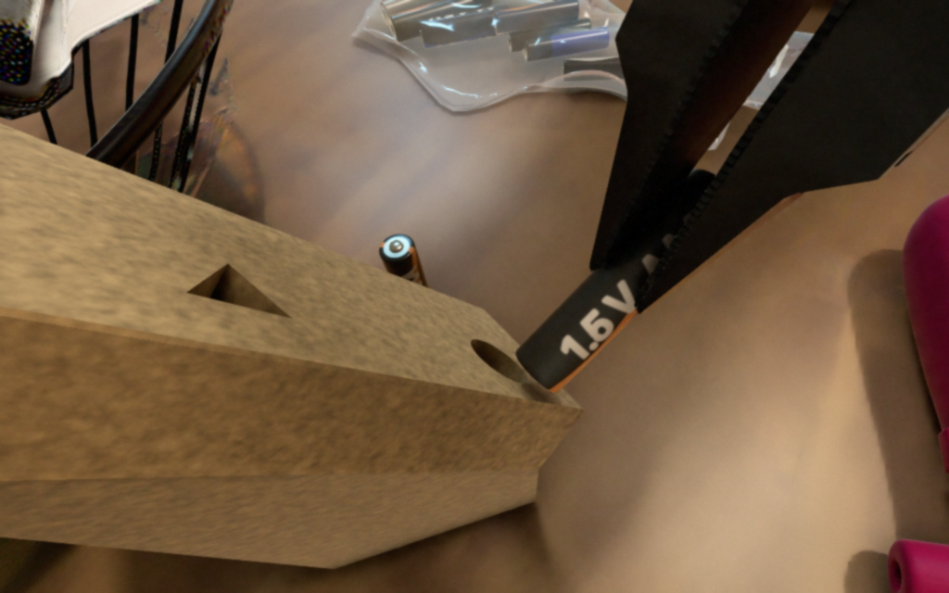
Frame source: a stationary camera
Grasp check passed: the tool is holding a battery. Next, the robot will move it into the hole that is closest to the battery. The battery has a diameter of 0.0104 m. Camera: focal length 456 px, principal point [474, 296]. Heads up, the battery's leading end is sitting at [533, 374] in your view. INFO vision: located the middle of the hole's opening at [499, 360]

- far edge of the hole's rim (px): [505, 353]
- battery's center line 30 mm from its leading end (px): [657, 249]
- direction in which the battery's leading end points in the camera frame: [-0.67, 0.72, 0.16]
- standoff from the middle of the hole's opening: 3 mm
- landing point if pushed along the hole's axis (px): [524, 386]
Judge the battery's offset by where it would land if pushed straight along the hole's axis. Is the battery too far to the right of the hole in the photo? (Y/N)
Y
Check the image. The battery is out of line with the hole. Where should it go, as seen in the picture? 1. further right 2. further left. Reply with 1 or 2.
2
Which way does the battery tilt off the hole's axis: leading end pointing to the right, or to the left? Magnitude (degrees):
left, 8 deg
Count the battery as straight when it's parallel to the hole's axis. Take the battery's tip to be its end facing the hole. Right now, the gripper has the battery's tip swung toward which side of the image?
Left
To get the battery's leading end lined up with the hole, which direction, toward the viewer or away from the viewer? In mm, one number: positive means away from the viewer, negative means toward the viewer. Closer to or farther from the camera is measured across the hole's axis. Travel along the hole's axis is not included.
+4
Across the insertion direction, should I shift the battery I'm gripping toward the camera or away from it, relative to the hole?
I should shift it away from the camera.
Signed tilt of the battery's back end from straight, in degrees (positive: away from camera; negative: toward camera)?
+4°
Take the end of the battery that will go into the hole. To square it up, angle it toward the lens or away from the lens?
Away from the lens
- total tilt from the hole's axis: 9 deg
